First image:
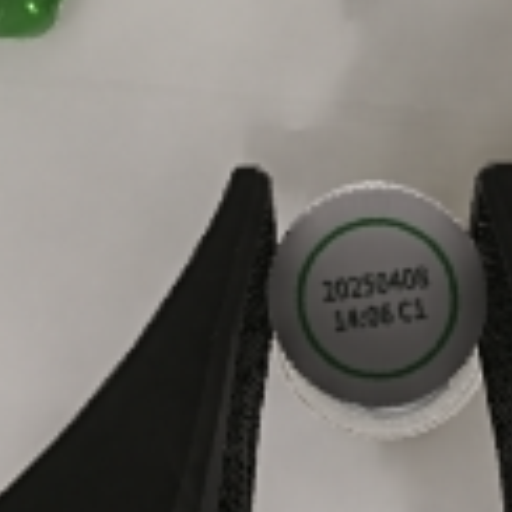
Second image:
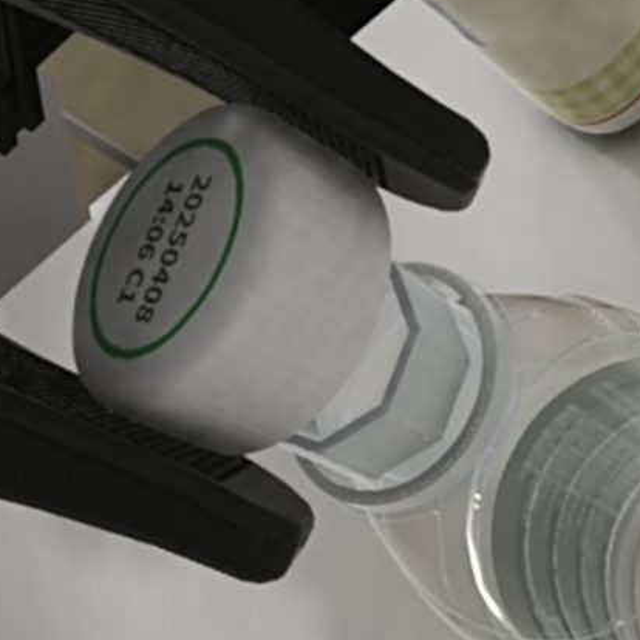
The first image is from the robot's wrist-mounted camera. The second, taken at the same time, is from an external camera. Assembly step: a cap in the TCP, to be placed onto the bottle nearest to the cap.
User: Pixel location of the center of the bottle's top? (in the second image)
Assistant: (322, 344)
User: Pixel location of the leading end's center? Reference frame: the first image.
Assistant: (374, 282)
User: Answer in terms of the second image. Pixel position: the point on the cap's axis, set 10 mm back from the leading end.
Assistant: (198, 263)
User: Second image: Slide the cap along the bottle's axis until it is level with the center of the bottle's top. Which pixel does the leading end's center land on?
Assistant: (387, 365)
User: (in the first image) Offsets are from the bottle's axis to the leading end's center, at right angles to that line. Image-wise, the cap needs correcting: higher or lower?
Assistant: Lower
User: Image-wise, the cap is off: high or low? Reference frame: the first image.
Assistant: High
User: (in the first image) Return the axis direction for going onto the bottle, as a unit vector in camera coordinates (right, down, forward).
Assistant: [0.06, 0.15, 0.99]
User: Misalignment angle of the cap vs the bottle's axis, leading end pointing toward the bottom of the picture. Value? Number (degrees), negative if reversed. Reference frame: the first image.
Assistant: -9
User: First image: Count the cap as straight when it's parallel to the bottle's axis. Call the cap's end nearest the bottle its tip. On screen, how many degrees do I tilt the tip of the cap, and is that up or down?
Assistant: 9°, down
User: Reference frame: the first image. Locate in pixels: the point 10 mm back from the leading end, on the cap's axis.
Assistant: (376, 293)
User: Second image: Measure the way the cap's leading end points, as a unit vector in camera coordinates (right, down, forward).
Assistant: [0.72, 0.41, 0.55]
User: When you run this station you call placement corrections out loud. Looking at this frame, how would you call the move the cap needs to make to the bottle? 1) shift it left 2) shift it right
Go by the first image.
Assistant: 2
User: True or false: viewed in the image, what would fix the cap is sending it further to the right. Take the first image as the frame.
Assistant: True
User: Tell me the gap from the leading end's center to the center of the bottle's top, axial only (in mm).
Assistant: 19.4 mm
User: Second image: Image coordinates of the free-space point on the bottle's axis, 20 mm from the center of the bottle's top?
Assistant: (206, 282)
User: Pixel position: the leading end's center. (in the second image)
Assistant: (276, 303)
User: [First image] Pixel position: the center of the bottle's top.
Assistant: (383, 339)
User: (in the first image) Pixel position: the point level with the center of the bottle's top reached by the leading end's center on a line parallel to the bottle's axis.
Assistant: (374, 281)
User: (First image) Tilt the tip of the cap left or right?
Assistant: Right
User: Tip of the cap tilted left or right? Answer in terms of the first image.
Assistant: Left
